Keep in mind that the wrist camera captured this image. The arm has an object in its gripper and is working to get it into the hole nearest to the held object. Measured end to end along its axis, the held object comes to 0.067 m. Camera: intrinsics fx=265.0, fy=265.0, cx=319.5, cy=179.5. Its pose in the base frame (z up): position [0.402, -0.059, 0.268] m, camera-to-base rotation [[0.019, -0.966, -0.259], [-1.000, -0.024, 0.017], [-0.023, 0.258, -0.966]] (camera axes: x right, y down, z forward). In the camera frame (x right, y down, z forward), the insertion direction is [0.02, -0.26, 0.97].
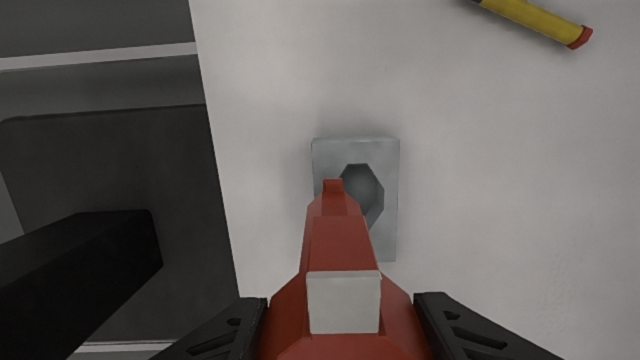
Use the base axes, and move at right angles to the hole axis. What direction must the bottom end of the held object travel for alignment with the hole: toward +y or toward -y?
-y
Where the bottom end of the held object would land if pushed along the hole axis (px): (332, 203)
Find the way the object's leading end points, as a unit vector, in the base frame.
[0.12, 0.01, -0.99]
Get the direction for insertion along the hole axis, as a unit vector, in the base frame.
[0.00, 0.00, -1.00]
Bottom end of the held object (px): (333, 210)
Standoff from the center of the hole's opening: 8 mm
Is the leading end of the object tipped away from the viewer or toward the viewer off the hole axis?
Toward
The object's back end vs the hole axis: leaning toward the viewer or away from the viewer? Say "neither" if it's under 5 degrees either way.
Away
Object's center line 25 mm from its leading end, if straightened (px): (335, 240)
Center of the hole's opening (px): (357, 200)
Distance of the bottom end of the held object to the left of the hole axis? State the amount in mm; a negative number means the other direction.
11
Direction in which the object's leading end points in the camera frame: [0.02, -0.37, 0.93]
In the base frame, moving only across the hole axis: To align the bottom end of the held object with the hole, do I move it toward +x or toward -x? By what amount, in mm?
+x, 2 mm
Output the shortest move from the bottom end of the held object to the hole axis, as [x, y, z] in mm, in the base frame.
[1.9, -10.5, 0.0]
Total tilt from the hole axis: 7 degrees
